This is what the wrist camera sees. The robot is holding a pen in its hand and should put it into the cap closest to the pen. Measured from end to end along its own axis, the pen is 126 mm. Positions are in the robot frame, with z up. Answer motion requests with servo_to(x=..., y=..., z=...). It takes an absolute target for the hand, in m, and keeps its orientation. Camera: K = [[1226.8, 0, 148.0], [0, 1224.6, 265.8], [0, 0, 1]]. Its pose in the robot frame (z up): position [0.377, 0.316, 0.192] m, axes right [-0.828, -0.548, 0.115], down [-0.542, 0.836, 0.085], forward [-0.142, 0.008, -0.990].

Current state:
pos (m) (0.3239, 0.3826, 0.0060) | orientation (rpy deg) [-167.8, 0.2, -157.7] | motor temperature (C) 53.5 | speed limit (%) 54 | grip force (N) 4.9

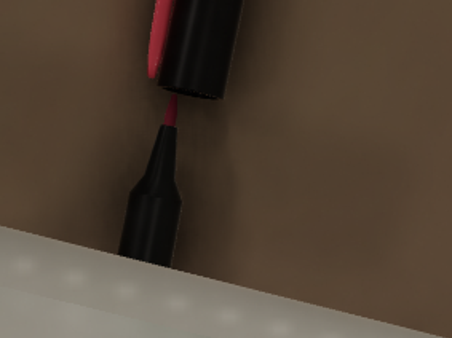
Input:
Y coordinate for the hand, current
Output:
0.3826 m
